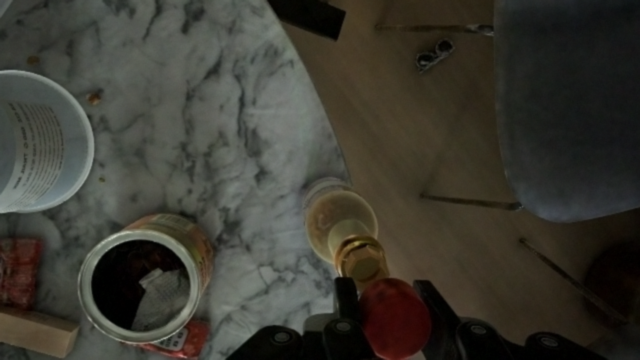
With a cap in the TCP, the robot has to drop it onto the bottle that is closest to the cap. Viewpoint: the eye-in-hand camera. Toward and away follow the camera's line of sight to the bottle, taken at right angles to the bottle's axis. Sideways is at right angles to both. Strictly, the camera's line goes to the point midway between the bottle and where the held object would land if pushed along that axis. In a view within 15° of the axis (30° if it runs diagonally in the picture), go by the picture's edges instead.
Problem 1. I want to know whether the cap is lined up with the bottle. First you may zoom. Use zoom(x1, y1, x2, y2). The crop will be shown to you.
zoom(320, 200, 480, 360)
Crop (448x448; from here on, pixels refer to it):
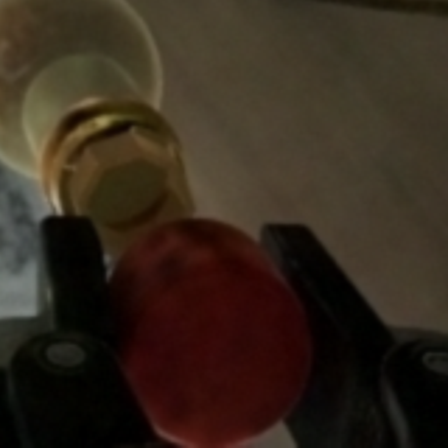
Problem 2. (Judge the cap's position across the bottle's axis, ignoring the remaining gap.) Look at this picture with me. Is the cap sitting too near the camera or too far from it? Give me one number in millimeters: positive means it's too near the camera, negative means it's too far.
-1.8 mm
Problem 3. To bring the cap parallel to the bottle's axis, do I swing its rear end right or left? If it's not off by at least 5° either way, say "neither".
neither
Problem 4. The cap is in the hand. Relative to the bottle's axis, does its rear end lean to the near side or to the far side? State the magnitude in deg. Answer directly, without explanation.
1° to the far side
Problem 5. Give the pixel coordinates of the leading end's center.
(192, 305)
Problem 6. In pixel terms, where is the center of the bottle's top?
(136, 207)
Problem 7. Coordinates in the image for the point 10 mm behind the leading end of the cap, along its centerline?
(211, 343)
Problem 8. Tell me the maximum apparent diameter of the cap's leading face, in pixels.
182
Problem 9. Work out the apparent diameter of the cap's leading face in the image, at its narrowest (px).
171
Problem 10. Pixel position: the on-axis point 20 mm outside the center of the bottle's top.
(164, 256)
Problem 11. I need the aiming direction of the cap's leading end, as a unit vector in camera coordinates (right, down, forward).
[-0.07, -0.14, 0.99]
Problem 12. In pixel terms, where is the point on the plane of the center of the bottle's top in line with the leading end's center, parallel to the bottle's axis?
(140, 216)
